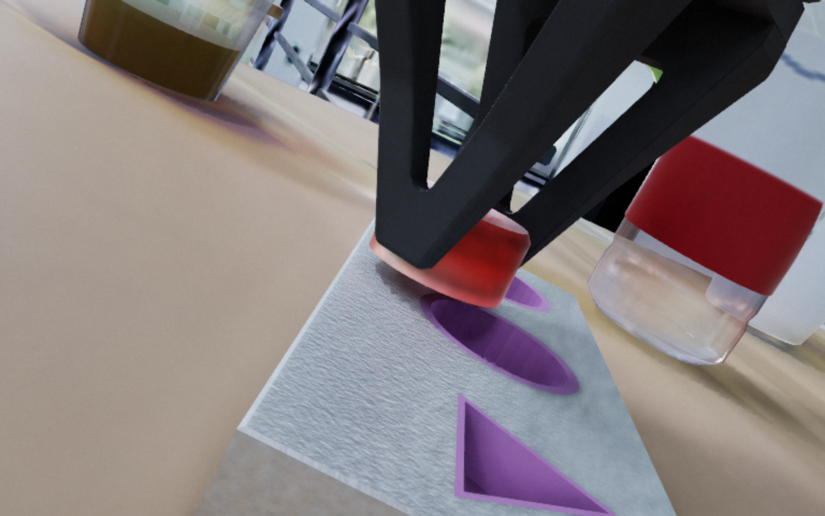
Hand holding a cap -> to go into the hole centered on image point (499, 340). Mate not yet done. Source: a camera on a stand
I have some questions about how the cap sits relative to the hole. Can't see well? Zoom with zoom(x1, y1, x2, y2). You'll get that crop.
zoom(190, 90, 610, 510)
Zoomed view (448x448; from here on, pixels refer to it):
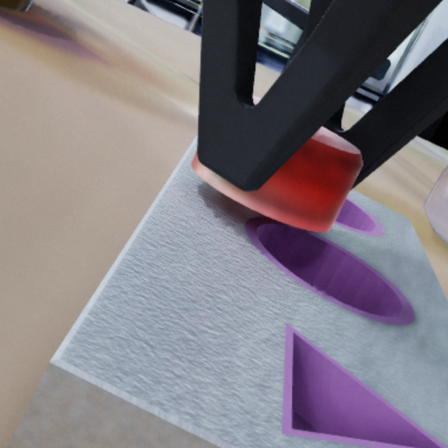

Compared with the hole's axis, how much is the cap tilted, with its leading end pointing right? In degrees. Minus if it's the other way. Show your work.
Leading end at [261, 194]
10 mm back along its center line: [281, 152]
If it were straight, that would be at [283, 153]
The difference has a component of 2.3 px left
At about 4.78 px/mm, that's 2.3 / 4.78 = 0.5 mm
Its top leans asin(0.5 / 10) = 3° that way, so its leading end points right
So: +3

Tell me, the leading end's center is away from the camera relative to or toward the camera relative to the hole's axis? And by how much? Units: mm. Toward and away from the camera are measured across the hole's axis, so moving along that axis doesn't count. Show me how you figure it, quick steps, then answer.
Leading end at [261, 194], hole at [329, 267]
Gap along the axis ≈ 4.8 mm
Pushed straight in, it lands at [251, 213]
Its miss has a component of 8.5 px away from the camera
Scale that way ≈ 1.33 px/mm
Offset = 8.5 / 1.33 = 6.4 mm
So: Away, 6.4 mm

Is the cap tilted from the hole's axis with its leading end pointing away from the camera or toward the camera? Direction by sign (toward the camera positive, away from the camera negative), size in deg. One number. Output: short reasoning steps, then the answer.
Leading end at [261, 194]
10 mm back along its center line: [281, 152]
If it were straight, that would be at [283, 153]
The difference has a component of 0.3 px away from the camera
At about 0.96 px/mm, that's 0.3 / 0.96 = 0.3 mm
Its top leans asin(0.3 / 10) = 2° that way, so its leading end points toward the camera
So: +2

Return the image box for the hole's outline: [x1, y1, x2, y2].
[257, 223, 403, 316]

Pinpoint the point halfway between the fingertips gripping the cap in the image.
[269, 184]

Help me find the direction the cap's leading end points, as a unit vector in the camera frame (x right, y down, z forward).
[-0.42, 0.88, 0.21]

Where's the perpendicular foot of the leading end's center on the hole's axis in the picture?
[341, 248]
